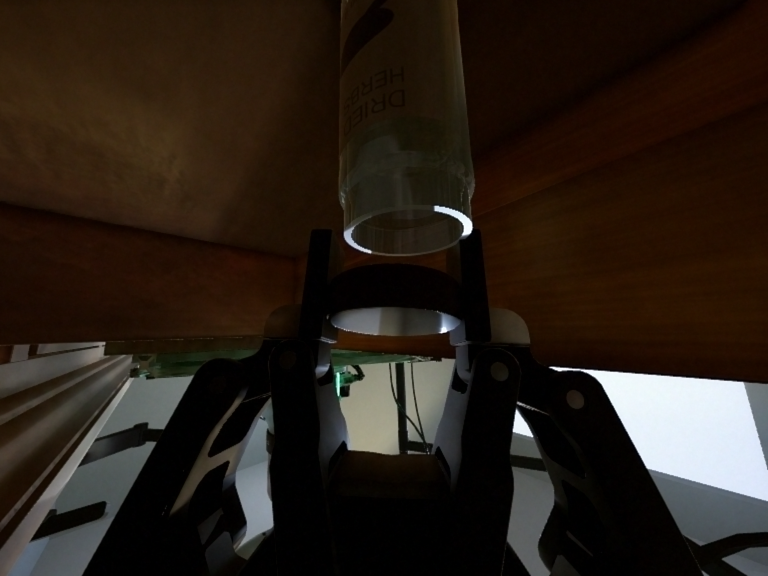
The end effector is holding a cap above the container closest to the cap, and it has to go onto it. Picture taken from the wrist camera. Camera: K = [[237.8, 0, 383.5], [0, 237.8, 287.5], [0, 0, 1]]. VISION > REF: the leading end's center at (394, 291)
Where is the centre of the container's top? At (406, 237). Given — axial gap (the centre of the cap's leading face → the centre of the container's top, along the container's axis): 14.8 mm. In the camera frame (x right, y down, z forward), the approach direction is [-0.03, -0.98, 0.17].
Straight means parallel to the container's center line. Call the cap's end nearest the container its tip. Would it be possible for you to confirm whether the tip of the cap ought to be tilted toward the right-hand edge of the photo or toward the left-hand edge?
It ought to be tilted toward the left-hand edge.
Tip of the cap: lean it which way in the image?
Left
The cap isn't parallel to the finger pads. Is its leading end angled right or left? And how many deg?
Right, 0.1°
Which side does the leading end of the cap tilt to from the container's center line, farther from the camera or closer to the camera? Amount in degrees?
Farther, 11.1°
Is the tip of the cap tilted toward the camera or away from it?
away
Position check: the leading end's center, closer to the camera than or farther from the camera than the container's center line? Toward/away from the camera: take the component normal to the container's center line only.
Farther
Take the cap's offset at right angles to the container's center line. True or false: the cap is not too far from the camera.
False
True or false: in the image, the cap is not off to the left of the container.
False
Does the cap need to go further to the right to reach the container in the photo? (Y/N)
Y
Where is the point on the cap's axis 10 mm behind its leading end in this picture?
(393, 318)
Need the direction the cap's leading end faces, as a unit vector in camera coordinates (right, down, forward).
[0.03, -0.93, 0.36]
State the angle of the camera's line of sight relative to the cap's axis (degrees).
69.9°
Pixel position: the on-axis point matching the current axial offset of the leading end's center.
(409, 284)
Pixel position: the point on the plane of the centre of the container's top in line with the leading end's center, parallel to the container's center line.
(392, 250)
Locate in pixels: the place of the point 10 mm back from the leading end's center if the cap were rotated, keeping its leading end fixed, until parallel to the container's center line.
(395, 319)
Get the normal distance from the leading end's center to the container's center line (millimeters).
13.0 mm
